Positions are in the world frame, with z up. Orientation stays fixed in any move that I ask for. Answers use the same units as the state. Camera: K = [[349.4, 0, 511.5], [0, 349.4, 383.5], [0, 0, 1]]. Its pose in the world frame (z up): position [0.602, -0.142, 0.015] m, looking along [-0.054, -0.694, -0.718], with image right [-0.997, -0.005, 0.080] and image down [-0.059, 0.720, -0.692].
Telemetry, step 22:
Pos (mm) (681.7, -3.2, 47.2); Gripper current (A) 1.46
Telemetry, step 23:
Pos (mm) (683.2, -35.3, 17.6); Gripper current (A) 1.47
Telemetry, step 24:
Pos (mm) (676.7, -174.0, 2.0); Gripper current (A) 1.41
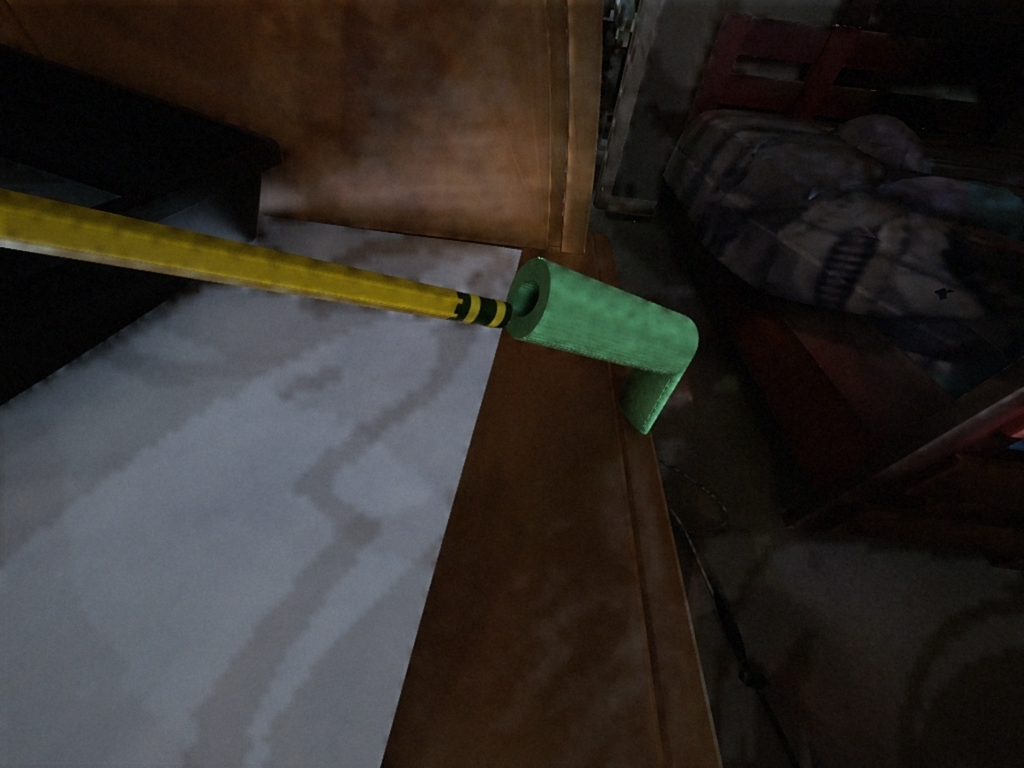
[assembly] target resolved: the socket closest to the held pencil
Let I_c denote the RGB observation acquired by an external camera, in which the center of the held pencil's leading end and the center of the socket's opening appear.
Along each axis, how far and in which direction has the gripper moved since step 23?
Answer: (-6.5, -138.7, -15.6)
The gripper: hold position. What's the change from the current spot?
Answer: (0.0, 0.0, 0.0)
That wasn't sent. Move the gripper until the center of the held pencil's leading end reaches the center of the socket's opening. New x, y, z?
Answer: (672.7, -175.1, 6.2)
